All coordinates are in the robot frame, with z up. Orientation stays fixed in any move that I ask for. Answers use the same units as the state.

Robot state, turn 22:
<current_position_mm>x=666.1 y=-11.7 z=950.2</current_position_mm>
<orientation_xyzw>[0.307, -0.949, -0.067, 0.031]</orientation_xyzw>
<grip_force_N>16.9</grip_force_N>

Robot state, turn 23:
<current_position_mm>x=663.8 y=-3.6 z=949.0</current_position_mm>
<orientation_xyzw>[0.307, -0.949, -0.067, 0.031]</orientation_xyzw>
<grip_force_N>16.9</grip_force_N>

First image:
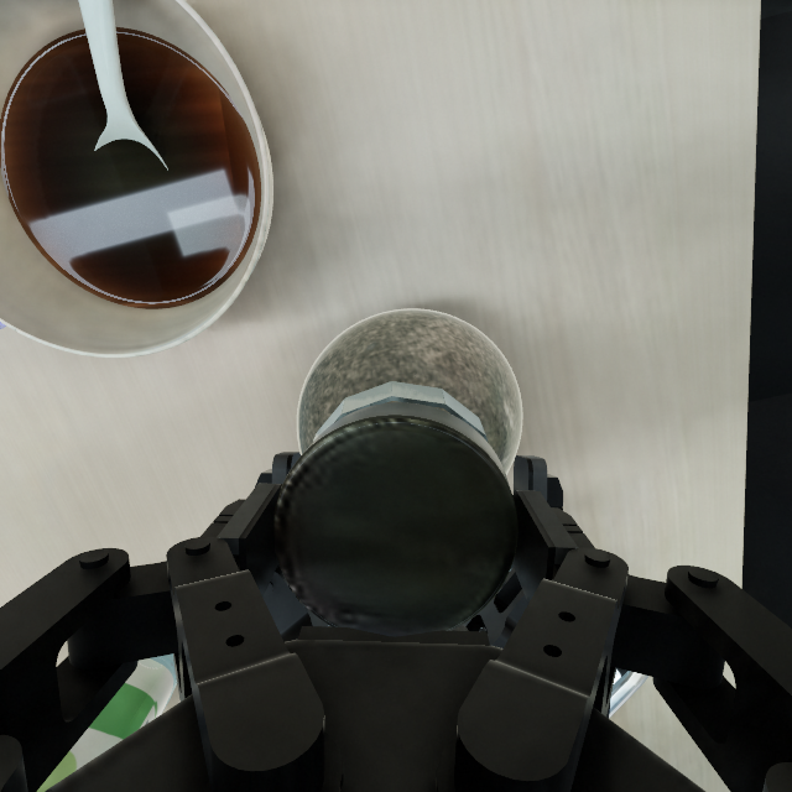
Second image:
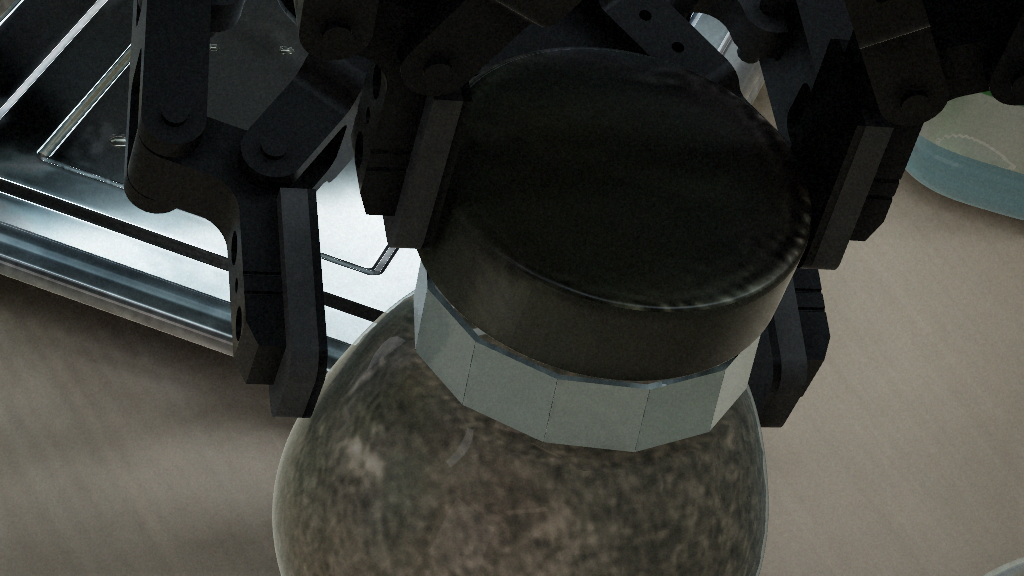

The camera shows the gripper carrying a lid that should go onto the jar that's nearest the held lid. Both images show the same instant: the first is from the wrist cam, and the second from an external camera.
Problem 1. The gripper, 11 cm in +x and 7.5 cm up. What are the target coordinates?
x=773.8 y=-3.6 z=1024.0

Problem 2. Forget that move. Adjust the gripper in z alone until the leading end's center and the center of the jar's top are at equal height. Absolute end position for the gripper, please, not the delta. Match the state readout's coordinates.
x=663.8 y=-3.6 z=944.2

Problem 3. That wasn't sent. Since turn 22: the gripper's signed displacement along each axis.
x=-2.3 y=8.1 z=-1.2
